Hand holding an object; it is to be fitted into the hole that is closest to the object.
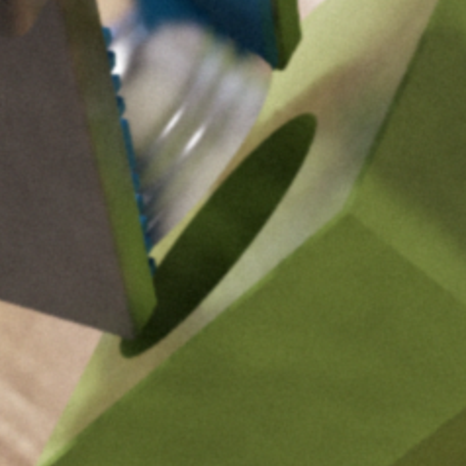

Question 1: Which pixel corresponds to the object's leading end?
[181, 170]

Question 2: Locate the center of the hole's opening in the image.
[217, 234]

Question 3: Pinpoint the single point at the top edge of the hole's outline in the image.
[312, 113]

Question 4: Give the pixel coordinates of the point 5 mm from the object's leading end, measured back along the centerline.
[150, 144]

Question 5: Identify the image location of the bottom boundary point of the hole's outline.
[121, 356]

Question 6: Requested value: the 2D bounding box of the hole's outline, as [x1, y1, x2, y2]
[119, 112, 316, 357]

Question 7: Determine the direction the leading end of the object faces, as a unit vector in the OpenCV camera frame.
[0.73, 0.60, 0.32]

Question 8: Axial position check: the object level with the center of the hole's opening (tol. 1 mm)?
No

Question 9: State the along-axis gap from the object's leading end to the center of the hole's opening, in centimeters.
0.9 cm

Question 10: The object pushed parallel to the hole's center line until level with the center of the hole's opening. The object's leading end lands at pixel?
[237, 214]

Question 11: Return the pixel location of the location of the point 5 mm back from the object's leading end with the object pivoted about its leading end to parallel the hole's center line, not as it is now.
[149, 144]

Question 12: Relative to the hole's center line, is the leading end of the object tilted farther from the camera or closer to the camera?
Farther

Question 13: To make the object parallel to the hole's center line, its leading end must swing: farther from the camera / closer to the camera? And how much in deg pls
Closer, 3°

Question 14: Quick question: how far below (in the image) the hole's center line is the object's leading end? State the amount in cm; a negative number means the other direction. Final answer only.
-0.4

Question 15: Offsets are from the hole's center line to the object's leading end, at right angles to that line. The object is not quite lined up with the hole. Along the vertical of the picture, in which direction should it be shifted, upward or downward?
Downward

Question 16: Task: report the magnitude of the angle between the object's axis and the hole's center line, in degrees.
3°
